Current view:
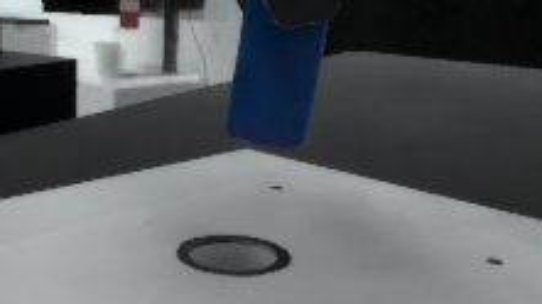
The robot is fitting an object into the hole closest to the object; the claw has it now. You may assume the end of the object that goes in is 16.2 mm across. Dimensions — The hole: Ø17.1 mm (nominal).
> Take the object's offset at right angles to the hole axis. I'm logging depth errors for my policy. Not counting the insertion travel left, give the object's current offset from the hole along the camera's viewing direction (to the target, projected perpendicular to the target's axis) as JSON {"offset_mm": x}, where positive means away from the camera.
{"offset_mm": 7.9}
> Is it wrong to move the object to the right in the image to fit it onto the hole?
Yes
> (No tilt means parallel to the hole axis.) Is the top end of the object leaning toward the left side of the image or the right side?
Right side
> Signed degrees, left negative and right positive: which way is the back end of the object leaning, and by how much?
+6°
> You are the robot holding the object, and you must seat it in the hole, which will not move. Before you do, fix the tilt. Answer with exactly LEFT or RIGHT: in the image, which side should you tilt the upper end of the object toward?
LEFT
